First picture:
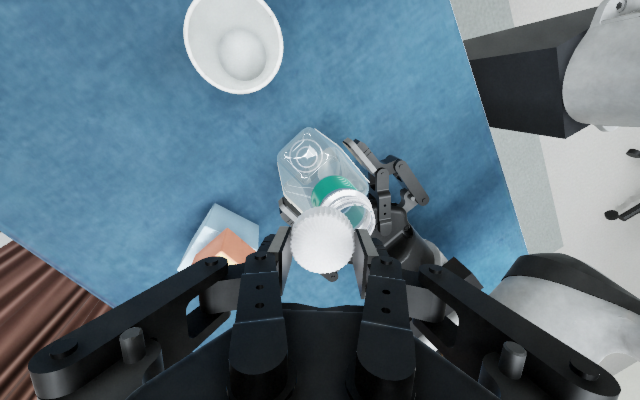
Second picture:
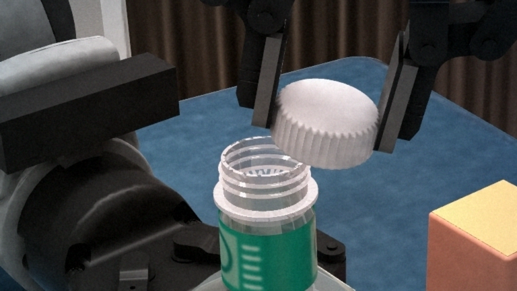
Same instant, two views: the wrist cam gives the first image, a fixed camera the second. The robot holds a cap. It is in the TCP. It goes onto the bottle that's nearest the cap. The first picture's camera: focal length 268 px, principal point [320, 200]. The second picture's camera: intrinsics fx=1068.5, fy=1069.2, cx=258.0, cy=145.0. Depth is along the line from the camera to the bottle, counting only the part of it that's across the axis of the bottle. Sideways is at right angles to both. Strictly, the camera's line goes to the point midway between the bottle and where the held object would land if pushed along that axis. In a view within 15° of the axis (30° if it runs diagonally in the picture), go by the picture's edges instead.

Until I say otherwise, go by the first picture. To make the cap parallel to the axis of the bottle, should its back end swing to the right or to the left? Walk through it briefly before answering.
Leading end at [322, 235]
10 mm back along its center line: [322, 242]
If it were straight, that would be at [326, 243]
The difference has a component of 2.5 px to the left
At about 1.8 px/mm, that's 2.5 / 1.8 = 1.4 mm
Its back end leans asin(1.4 / 10) = 8° that way, so its leading end points to the right
Final answer: right
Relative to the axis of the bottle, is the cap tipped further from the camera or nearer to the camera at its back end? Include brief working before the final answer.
Leading end at [322, 235]
10 mm back along its center line: [322, 242]
If it were straight, that would be at [326, 243]
The difference has a component of 2.9 px nearer to the camera
At about 1.52 px/mm, that's 2.9 / 1.52 = 1.9 mm
Its back end leans asin(1.9 / 10) = 11° that way, so its leading end points further from the camera
Final answer: nearer
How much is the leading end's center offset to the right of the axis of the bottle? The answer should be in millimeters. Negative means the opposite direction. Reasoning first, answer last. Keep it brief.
Leading end at [322, 235], bottle at [352, 225]
Gap along the axis ≈ 6.0 mm
Pushed straight on, it lands at [320, 230]
Its miss has a component of 30.3 px to the left
Scale that way ≈ 1.62 px/mm
Offset = 30.3 / 1.62 = 18.7 mm
Final answer: -18.7
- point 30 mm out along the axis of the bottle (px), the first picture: [369, 251]
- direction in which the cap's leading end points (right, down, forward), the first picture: [0.02, -0.27, 0.96]
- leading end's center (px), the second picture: [321, 138]
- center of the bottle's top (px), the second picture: [264, 155]
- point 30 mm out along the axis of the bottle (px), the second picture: [260, 77]
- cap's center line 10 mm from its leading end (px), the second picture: [327, 114]
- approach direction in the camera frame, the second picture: [0.04, 0.88, 0.46]
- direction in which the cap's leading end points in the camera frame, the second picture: [-0.16, 0.81, 0.56]
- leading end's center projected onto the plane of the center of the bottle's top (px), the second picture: [321, 153]
